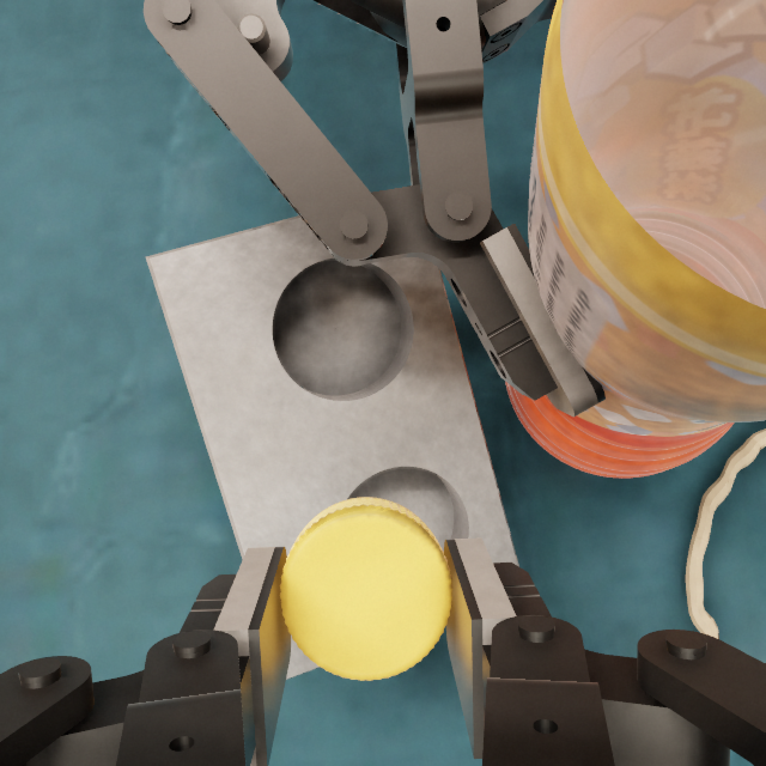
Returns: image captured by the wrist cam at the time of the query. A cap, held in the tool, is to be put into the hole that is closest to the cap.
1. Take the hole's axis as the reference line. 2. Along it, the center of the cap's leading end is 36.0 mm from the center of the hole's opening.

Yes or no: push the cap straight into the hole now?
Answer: No. Tilt the cap's back end 11 degrees right and 10 degrees down in the image, pivoting on its leading end. Shift the cap 16 mm right and 3 mm down in the image. Then guide it straight in.
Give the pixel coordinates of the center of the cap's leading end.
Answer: x=366, y=576
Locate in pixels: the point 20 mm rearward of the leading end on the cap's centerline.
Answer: x=366, y=593
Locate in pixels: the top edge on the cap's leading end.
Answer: x=366, y=497
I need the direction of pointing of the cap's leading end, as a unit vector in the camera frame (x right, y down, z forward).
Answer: [-0.02, 0.09, 1.00]
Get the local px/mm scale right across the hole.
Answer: 4.0
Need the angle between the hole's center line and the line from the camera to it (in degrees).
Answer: 21 degrees
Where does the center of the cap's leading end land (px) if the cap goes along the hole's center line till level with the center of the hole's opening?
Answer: x=336, y=528
